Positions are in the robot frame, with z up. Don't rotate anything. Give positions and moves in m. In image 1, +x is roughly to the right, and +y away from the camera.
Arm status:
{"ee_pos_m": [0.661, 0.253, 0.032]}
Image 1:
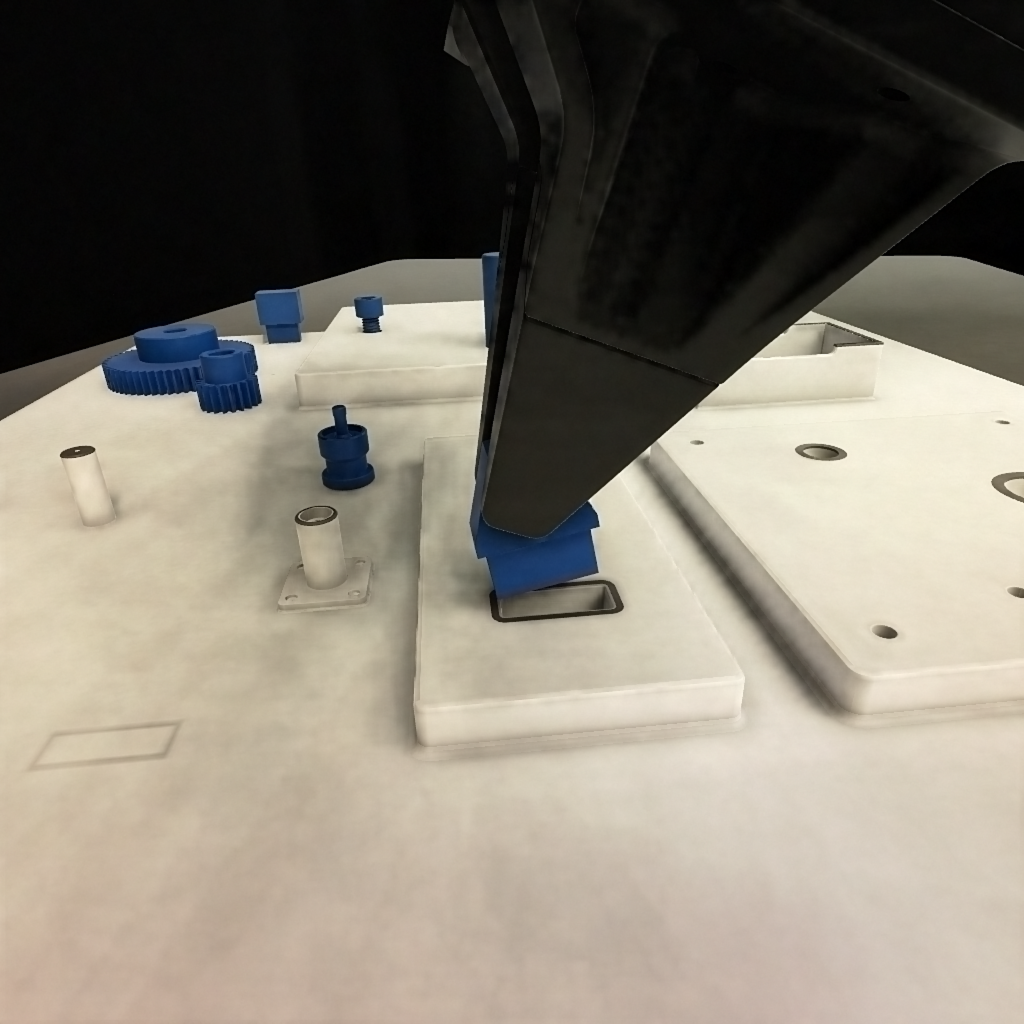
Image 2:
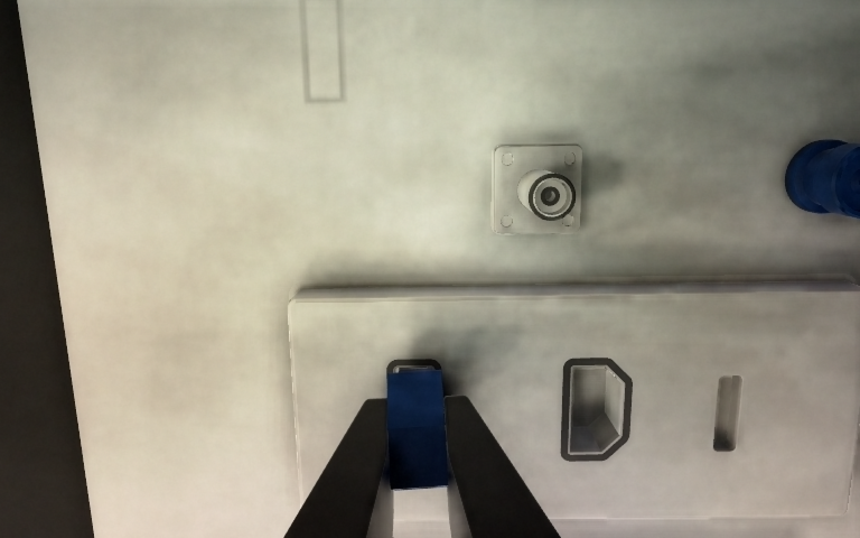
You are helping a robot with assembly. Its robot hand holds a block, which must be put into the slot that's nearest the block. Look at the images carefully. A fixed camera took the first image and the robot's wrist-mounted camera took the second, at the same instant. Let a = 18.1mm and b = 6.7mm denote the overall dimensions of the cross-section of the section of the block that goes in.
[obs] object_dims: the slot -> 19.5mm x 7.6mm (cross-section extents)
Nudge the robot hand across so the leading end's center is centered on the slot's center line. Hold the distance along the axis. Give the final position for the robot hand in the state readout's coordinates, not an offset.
[0.663, 0.252, 0.032]
